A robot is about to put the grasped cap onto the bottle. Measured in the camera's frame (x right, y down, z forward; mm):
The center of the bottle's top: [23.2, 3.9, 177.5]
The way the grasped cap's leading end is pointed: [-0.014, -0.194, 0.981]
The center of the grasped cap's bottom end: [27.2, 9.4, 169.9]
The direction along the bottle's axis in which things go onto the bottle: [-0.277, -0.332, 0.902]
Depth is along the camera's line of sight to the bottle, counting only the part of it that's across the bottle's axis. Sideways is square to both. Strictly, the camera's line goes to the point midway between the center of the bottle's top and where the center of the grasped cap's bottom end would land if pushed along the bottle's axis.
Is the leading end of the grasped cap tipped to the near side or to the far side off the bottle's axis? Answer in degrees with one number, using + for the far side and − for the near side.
17
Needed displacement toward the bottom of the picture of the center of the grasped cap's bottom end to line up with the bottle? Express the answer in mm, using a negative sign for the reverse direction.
-0.9
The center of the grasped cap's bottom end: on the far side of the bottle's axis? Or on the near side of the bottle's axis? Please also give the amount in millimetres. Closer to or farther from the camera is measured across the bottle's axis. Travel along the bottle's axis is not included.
far side, 2.8 mm
